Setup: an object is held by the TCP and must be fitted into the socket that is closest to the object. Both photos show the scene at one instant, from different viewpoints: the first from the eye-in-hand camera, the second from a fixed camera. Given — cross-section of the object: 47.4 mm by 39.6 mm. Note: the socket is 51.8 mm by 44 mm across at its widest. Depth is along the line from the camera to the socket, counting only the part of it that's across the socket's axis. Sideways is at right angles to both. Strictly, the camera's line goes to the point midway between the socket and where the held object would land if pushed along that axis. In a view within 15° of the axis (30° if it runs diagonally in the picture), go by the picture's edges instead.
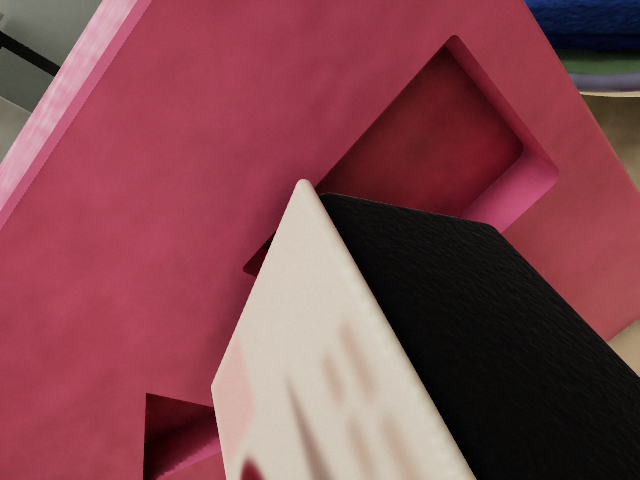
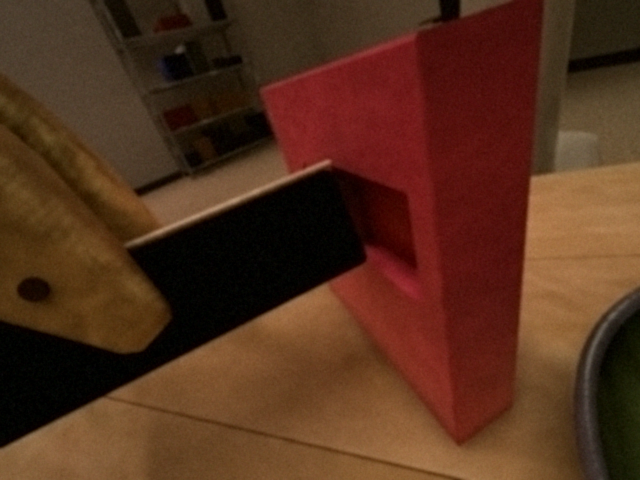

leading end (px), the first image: [346, 303]
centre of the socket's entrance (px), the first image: [413, 219]
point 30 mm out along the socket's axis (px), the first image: [508, 337]
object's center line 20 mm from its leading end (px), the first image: [390, 395]
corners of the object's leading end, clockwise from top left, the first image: [297, 175], [490, 216], [376, 382], [209, 385]
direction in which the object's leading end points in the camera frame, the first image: [-0.31, -0.61, 0.73]
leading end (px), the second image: [333, 212]
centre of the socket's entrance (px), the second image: [372, 228]
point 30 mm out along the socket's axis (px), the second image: [303, 262]
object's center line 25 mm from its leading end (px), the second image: [280, 237]
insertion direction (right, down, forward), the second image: [0.88, -0.42, 0.21]
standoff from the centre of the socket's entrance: 7.4 mm
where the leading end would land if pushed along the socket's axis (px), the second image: [347, 206]
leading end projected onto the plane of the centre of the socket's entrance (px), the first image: [332, 277]
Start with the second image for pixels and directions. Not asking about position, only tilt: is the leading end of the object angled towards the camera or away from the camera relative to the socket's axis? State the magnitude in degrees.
0.8° towards
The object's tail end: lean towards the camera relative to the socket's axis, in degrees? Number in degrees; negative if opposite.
-0.8
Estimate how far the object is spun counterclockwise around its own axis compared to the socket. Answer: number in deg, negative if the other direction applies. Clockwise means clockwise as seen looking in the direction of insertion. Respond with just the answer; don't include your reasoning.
20.5
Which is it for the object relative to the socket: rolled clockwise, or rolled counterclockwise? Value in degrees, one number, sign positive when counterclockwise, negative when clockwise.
20.5
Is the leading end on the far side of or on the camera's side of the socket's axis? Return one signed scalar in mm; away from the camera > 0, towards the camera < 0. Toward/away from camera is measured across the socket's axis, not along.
14.3
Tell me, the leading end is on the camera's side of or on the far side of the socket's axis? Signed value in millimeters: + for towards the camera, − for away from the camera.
-14.3
